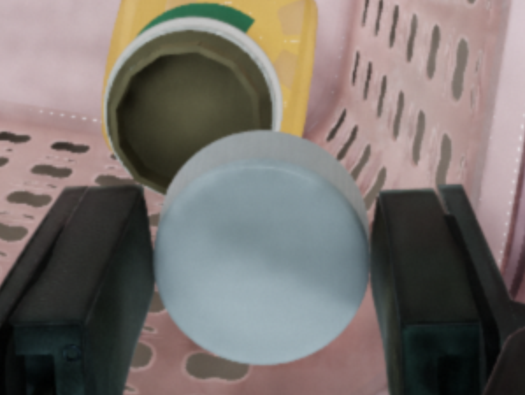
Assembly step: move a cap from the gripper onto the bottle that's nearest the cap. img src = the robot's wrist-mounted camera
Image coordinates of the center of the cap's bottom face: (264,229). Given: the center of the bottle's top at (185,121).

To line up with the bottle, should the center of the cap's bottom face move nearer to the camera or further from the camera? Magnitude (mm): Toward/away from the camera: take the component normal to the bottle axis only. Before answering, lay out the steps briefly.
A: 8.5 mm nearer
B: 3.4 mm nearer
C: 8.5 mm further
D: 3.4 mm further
Leading end at (264,229), bottle at (185,121)
Gap along the axis ≈ 26.6 mm
Pushed straight on, it lands at (268,186)
Its miss has a component of 39.3 px further from the camera
Scale that way ≈ 4.64 px/mm
Offset = 39.3 / 4.64 = 8.5 mm
=> A
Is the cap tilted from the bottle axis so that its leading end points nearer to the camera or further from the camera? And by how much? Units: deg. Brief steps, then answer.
If it were straight, the cap would be seen about 19° from end-on
It's seen about 28° from end-on
Its tail end leans 28 - 19 = 9° further from the camera, so its leading end points nearer to the camera
=> 9° nearer
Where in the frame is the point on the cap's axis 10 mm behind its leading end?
(261,258)
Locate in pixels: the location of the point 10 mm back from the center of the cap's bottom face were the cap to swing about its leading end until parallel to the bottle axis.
(262,249)
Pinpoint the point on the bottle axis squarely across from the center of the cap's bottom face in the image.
(167,154)
